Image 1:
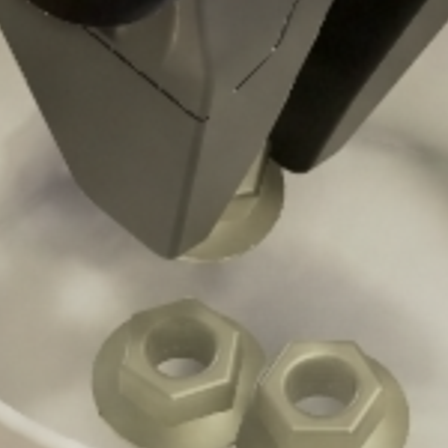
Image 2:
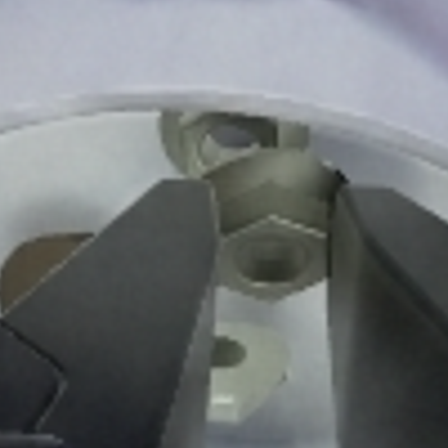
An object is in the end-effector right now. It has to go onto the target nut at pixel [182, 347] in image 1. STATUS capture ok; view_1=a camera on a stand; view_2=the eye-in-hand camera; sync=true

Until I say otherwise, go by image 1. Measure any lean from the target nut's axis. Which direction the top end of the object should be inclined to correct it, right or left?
It should be inclined to the left.

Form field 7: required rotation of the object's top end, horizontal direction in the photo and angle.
Left, 13°

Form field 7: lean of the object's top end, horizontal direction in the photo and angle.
Right, 13°

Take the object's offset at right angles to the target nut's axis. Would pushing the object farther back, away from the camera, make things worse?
Yes

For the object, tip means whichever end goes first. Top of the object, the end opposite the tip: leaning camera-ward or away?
Camera-ward

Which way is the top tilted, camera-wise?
Toward the camera.

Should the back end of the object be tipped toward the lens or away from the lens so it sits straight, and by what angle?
Away from the lens, 5°
